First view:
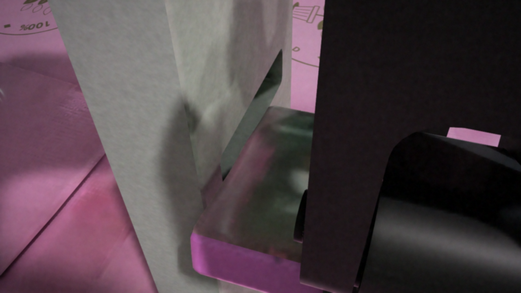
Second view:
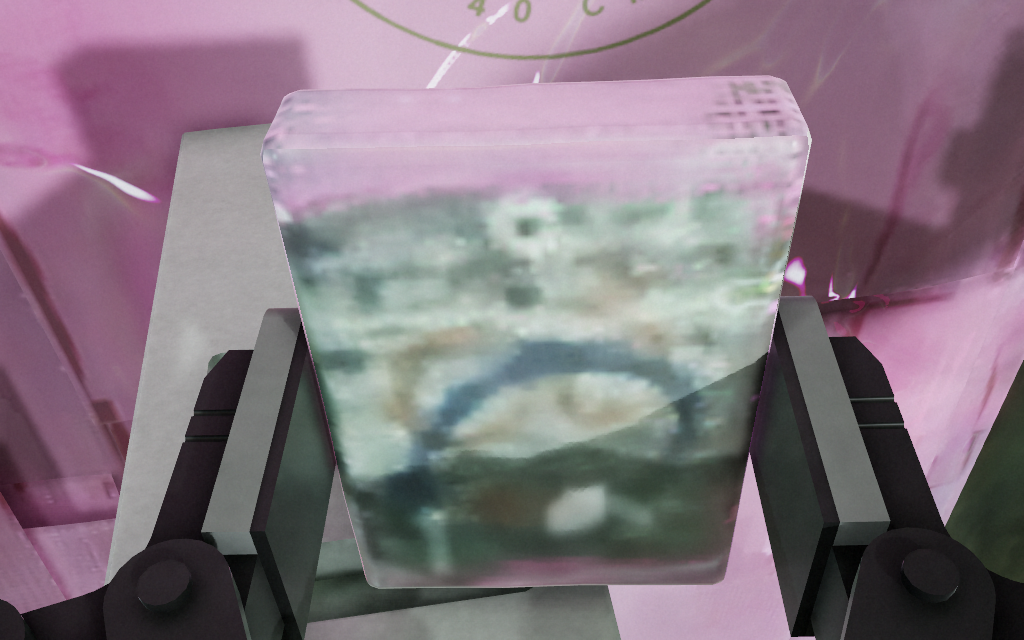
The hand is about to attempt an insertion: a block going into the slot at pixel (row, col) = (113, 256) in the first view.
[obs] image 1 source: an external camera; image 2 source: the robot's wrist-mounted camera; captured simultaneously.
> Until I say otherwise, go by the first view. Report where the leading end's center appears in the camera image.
(234, 175)

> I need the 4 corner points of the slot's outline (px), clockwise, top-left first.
(282, 45), (282, 80), (224, 195), (219, 158)

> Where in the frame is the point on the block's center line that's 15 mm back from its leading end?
(289, 188)

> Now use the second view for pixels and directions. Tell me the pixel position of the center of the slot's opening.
(360, 575)

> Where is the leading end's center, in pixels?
(544, 555)

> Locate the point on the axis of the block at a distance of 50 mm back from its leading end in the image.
(539, 324)

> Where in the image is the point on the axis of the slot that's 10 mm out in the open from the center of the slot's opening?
(352, 539)

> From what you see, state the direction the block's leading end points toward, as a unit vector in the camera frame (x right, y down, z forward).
[0.04, 0.74, 0.67]

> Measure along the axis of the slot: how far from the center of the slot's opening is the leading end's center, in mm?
4.3 mm

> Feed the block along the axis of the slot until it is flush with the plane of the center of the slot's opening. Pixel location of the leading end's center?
(544, 570)

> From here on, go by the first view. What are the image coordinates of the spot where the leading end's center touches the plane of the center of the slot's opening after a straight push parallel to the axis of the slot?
(218, 171)

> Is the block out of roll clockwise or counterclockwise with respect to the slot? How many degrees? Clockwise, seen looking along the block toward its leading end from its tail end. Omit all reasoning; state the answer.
clockwise, 9°

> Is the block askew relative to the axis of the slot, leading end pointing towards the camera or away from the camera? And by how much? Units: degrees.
towards, 1°

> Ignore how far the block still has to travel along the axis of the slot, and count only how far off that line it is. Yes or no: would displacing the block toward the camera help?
No

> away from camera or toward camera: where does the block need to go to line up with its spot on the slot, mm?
away from camera, 23.6 mm

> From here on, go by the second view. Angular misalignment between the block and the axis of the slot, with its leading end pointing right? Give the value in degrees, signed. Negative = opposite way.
1

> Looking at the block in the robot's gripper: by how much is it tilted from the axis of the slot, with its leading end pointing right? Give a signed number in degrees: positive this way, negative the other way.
1
